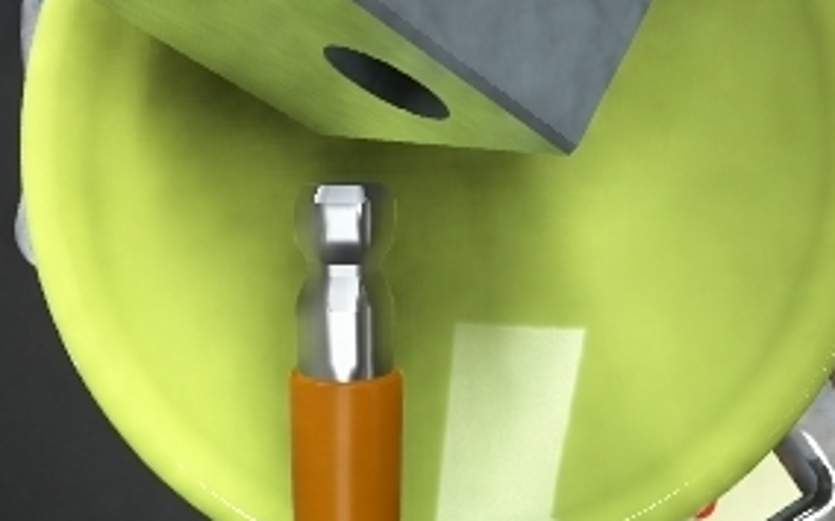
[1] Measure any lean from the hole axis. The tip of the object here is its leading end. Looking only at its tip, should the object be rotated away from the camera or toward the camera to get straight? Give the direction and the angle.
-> Away from the camera, 7°
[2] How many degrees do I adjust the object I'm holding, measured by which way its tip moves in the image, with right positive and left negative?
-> 26°
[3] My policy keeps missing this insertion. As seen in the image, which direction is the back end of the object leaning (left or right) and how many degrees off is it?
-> Right, 26 degrees
